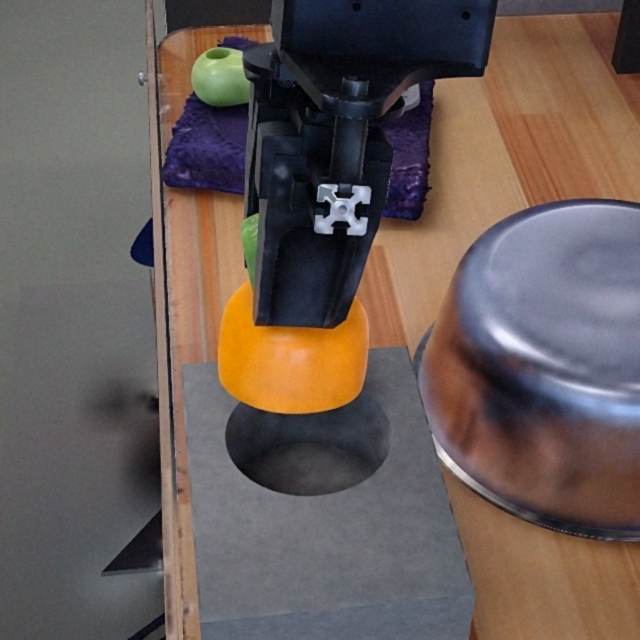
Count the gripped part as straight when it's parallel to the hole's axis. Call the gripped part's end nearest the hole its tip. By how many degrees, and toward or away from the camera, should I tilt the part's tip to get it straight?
16 degrees, away from the camera.
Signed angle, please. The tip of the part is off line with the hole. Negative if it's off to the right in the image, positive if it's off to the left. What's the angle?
5°
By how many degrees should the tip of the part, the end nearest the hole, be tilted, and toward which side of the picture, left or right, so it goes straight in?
5° to the right
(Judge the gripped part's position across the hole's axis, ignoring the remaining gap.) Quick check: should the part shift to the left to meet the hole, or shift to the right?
It should shift to the right.
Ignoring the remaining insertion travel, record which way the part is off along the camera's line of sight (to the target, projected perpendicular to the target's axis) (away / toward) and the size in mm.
Away, 5.4 mm
